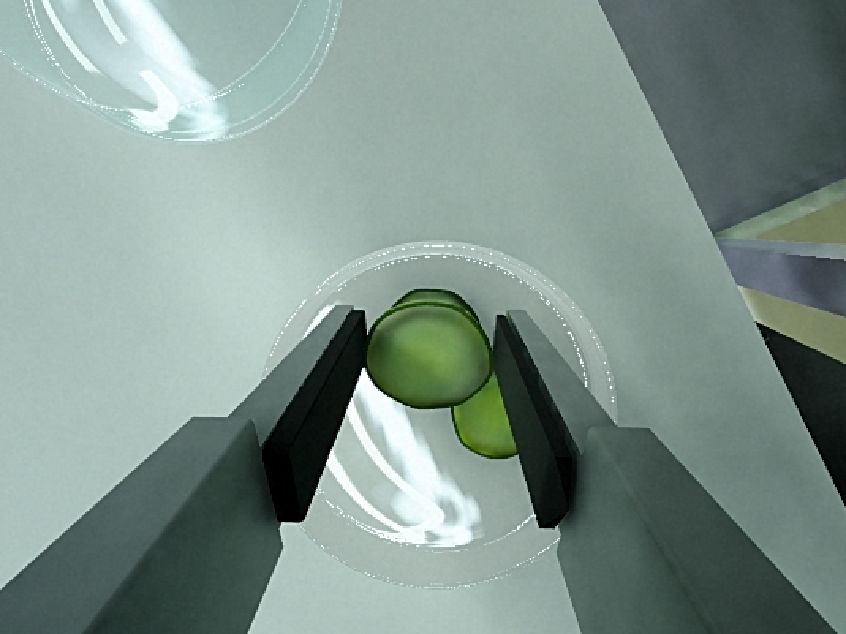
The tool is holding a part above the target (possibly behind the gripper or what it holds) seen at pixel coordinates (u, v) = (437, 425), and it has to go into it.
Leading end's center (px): [431, 353]
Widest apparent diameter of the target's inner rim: 349 px
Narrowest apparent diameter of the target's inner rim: 335 px
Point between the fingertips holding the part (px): [429, 335]
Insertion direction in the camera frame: [0.00, -0.11, 0.99]
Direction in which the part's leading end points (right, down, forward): [0.01, -0.49, 0.87]
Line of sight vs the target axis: 21 deg
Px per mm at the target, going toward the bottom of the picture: 3.3
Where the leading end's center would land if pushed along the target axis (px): [431, 345]
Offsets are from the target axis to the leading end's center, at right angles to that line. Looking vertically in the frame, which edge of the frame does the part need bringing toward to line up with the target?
The bottom edge
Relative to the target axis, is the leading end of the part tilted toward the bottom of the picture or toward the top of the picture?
Up
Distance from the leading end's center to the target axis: 23.7 mm
